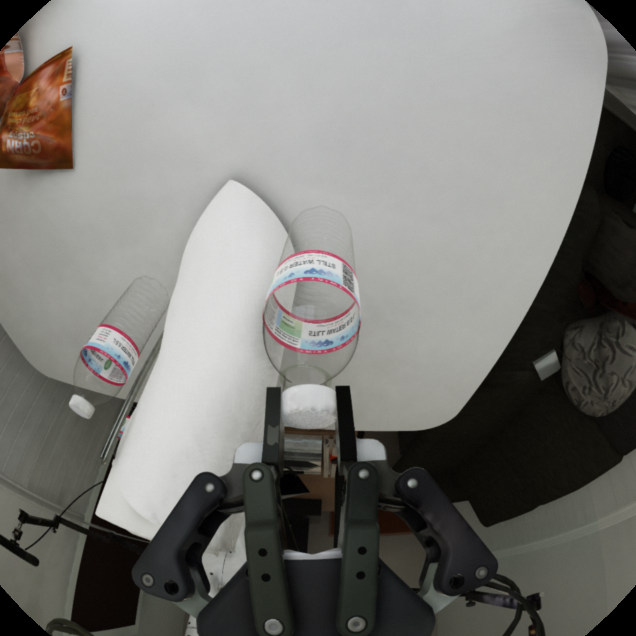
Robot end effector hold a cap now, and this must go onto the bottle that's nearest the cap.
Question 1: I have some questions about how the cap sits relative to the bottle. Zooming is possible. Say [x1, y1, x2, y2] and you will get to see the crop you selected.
[270, 330, 380, 440]
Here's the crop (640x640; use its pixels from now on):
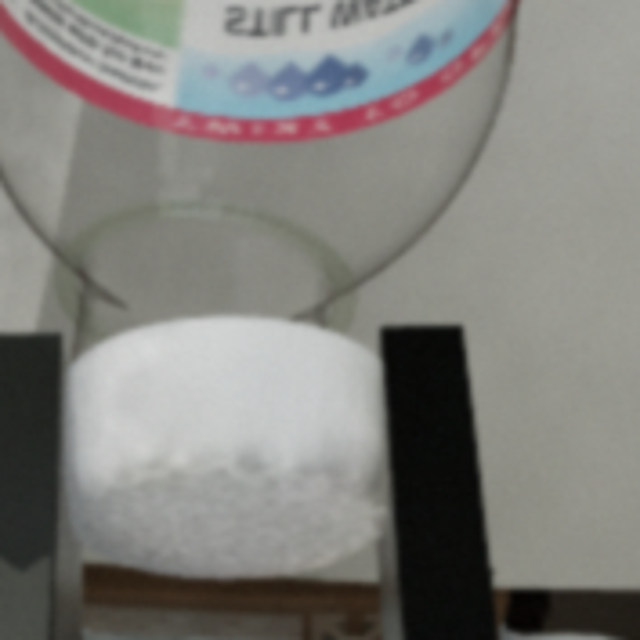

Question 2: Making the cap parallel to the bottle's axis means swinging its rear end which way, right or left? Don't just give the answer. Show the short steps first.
Leading end at (227, 396)
10 mm back along its center line: (229, 505)
If it were straight, that would be at (218, 500)
The difference has a component of 11.1 px right
At about 12.54 px/mm, that's 11.1 / 12.54 = 0.9 mm
Its rear end leans asin(0.9 / 10) = 5° that way, so its leading end points left
=> Left

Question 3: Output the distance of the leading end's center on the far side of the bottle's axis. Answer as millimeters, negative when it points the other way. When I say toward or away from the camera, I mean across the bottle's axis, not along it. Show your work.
Leading end at (227, 396), bottle at (195, 392)
Gap along the axis ≈ 4.4 mm
Pushed straight on, it lands at (231, 352)
Its miss has a component of 43.0 px toward the camera
Scale that way ≈ 6.14 px/mm
Offset = 43.0 / 6.14 = 7.0 mm
=> -7.0

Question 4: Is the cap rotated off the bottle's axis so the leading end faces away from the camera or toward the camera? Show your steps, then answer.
Leading end at (227, 396)
10 mm back along its center line: (229, 505)
If it were straight, that would be at (218, 500)
The difference has a component of 4.9 px away from the camera
At about 5.77 px/mm, that's 4.9 / 5.77 = 0.8 mm
Its rear end leans asin(0.8 / 10) = 5° that way, so its leading end points toward the camera
=> Toward

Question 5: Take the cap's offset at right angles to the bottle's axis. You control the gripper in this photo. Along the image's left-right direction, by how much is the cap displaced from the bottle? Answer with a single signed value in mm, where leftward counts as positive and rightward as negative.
-2.8 mm

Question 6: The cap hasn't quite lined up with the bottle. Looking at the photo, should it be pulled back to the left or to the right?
It should be pulled back to the left.
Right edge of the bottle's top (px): (322, 404)
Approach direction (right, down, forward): [0.05, -0.67, 0.74]
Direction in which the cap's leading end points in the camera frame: [-0.03, -0.74, 0.68]
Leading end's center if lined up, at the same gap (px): (190, 434)
